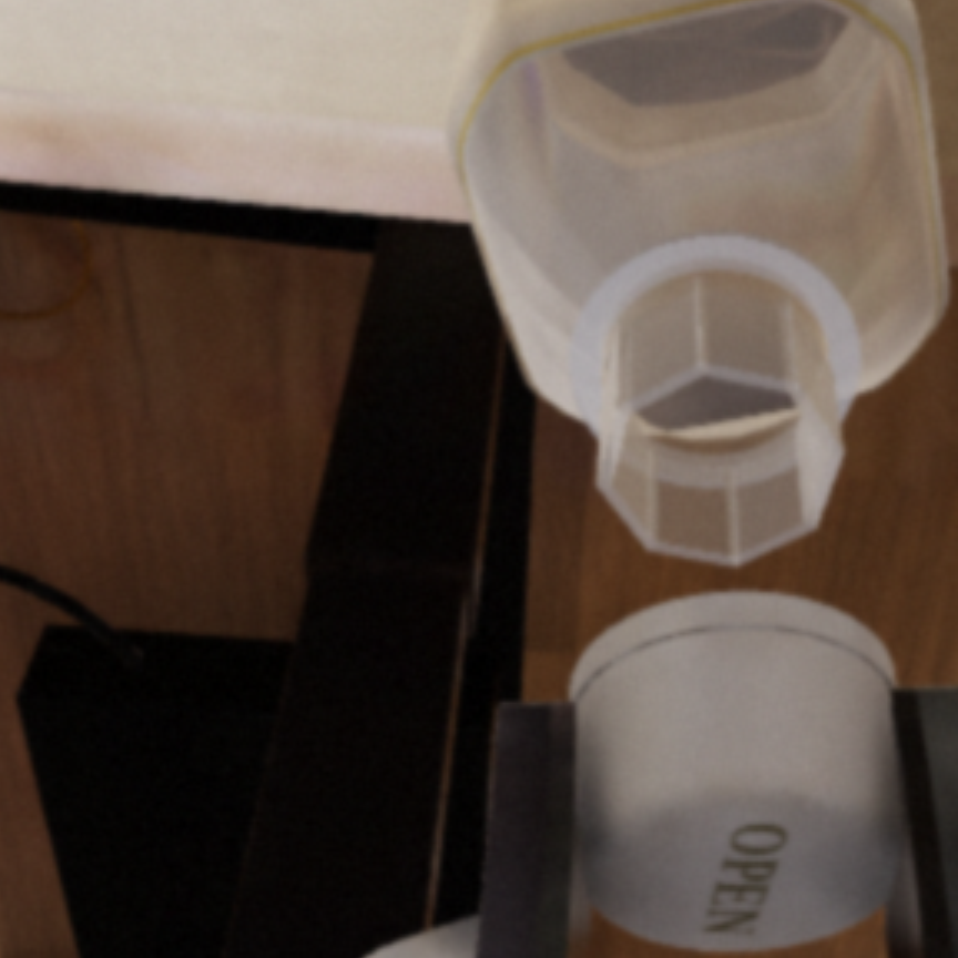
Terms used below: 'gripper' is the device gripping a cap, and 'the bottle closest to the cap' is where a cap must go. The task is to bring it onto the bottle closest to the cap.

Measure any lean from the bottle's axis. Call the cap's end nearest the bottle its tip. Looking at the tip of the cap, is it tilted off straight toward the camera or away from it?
Toward
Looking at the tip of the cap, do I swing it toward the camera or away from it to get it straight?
Away
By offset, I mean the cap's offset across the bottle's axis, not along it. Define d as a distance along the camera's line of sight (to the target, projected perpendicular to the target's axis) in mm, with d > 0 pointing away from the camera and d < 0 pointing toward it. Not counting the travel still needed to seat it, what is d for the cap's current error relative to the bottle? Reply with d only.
7.0
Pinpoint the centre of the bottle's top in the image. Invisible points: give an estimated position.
(718, 470)
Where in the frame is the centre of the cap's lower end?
(732, 691)
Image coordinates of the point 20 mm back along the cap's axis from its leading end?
(742, 872)
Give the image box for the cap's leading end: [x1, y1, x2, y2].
[570, 587, 894, 779]
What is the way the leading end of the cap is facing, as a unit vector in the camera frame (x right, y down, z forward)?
[-0.03, -0.83, 0.56]
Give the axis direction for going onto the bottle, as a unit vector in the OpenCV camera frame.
[-0.02, -0.70, 0.71]
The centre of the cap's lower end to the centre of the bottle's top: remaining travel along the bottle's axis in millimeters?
26.4 mm
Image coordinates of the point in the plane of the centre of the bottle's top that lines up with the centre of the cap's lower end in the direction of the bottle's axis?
(724, 524)
